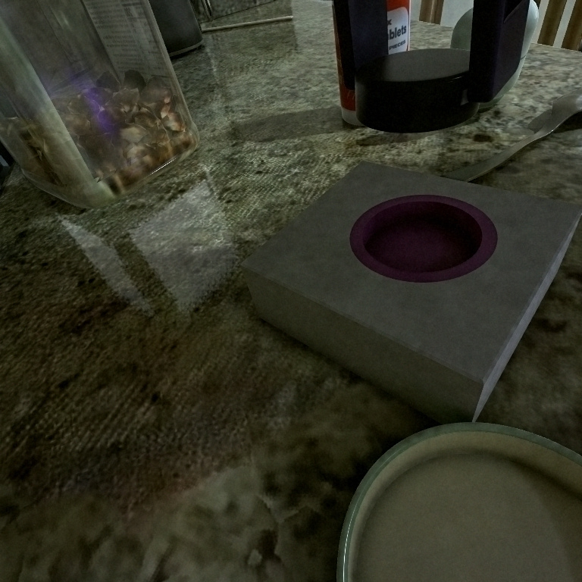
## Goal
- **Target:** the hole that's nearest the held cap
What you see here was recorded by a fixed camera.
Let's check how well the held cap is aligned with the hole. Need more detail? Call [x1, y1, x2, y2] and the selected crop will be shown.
[262, 0, 582, 320]
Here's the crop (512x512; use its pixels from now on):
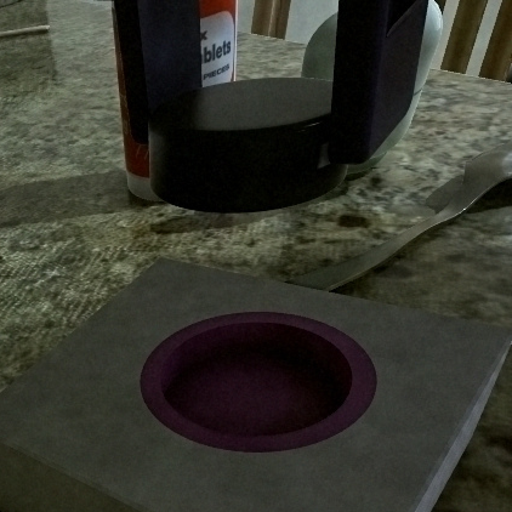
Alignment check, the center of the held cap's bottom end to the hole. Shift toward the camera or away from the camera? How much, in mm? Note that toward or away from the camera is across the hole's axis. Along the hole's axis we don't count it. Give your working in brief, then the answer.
Lower end at (244, 177), hole at (252, 373)
Gap along the axis ≈ 34.9 mm
Pushed straight in, it lands at (238, 317)
Its miss has a component of 56.5 px away from the camera
Scale that way ≈ 2.44 px/mm
Offset = 56.5 / 2.44 = 23.2 mm
Final answer: Toward, 23.2 mm
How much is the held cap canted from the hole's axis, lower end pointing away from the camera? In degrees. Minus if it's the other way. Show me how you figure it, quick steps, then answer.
If it were straight, the held cap would be seen about 68° from end-on
It's seen about 71° from end-on
Its top leans 71 - 68 = 3° away from the camera, so its lower end points toward the camera
Final answer: -3
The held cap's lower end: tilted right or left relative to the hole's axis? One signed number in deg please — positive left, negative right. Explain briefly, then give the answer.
Lower end at (244, 177)
10 mm back along its center line: (248, 125)
If it were straight, that would be at (246, 126)
The difference has a component of 1.8 px right
At about 5.2 px/mm, that's 1.8 / 5.2 = 0.3 mm
Its top leans asin(0.3 / 10) = 2° that way, so its lower end points left
Final answer: 2
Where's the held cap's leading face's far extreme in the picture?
(246, 147)
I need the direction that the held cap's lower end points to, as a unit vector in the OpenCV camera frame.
[0.14, 0.72, 0.68]
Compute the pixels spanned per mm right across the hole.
4.6
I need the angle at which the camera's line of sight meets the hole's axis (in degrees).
52 deg
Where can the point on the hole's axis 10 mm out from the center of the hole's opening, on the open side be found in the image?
(254, 337)
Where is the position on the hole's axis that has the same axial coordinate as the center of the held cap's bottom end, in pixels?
(261, 225)
